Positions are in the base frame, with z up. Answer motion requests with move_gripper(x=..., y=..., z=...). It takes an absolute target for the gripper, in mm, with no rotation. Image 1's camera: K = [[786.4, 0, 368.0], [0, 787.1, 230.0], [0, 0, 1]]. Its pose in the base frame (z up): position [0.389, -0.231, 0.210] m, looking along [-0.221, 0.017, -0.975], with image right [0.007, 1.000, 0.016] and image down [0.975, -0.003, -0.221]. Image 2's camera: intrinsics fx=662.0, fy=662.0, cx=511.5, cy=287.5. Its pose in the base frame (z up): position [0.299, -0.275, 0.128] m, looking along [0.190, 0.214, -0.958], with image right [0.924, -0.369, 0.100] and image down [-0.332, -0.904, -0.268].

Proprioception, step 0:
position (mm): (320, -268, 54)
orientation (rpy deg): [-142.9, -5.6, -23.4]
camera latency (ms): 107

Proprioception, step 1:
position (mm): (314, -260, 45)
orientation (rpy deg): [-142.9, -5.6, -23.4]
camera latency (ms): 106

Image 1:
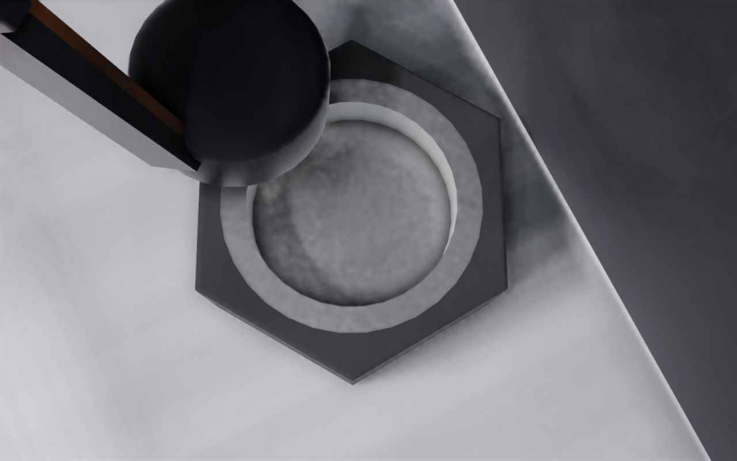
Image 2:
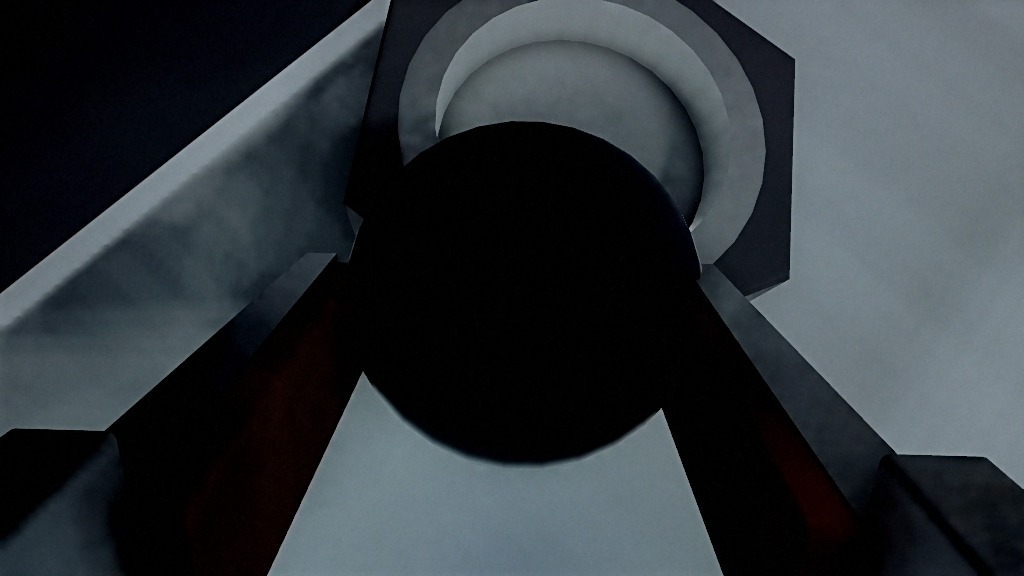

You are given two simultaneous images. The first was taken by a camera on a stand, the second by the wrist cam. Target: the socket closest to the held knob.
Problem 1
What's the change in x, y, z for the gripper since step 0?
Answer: (-6, 8, -9)

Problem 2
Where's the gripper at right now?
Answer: (314, -260, 45)
